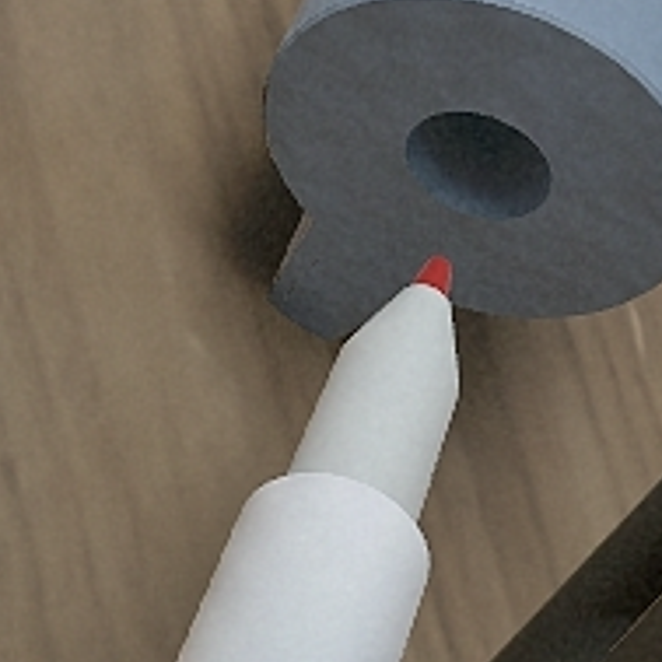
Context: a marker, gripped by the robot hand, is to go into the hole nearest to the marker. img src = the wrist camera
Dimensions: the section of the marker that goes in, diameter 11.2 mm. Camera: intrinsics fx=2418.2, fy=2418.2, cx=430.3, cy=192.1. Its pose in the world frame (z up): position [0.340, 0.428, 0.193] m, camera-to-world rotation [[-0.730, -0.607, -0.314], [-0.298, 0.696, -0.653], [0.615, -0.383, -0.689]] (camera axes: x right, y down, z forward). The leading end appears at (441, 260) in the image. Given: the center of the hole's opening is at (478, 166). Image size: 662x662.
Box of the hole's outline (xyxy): [405, 111, 552, 219]
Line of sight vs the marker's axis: 39 degrees
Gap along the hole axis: 12.2 mm
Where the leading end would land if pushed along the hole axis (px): (476, 168)
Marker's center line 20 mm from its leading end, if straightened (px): (376, 426)
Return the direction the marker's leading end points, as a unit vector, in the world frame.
[-0.07, -0.98, -0.18]
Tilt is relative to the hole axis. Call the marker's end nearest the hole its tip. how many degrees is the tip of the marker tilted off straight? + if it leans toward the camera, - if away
-12°
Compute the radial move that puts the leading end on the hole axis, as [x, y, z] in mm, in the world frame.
[0.1, 0.0, 0.3]
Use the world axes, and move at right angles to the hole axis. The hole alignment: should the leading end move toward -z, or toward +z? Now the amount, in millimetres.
0.3 mm +z
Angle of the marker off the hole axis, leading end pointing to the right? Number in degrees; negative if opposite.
0
